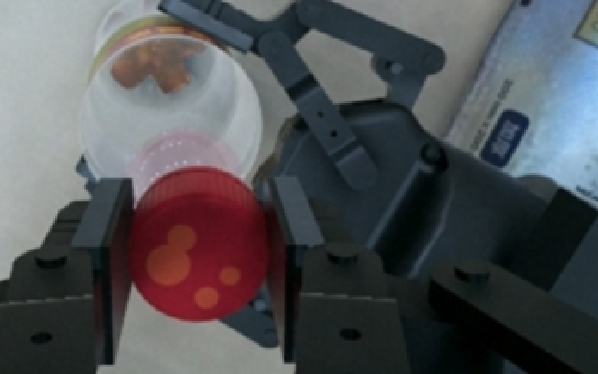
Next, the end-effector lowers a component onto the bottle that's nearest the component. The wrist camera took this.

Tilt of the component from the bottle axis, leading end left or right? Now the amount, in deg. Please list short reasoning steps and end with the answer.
Leading end at (198,228)
10 mm back along its center line: (199,248)
If it were straight, that would be at (203,248)
The difference has a component of 4.8 px left
At about 4.81 px/mm, that's 4.8 / 4.81 = 1.0 mm
Its back end leans asin(1.0 / 10) = 6° that way, so its leading end points right
Answer: right, 6 degrees
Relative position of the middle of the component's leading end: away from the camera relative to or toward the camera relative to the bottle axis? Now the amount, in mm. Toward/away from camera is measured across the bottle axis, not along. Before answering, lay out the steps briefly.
Leading end at (198,228), bottle at (188,207)
Gap along the axis ≈ 24.1 mm
Pushed straight on, it lands at (187,188)
Its miss has a component of 17.7 px toward the camera
Scale that way ≈ 3.67 px/mm
Offset = 17.7 / 3.67 = 4.8 mm
Answer: toward, 4.8 mm
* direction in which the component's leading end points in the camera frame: [-0.02, -0.24, 0.97]
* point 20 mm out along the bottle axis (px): (196,240)
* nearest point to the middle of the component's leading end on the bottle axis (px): (198,248)
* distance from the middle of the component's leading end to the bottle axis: 4.9 mm
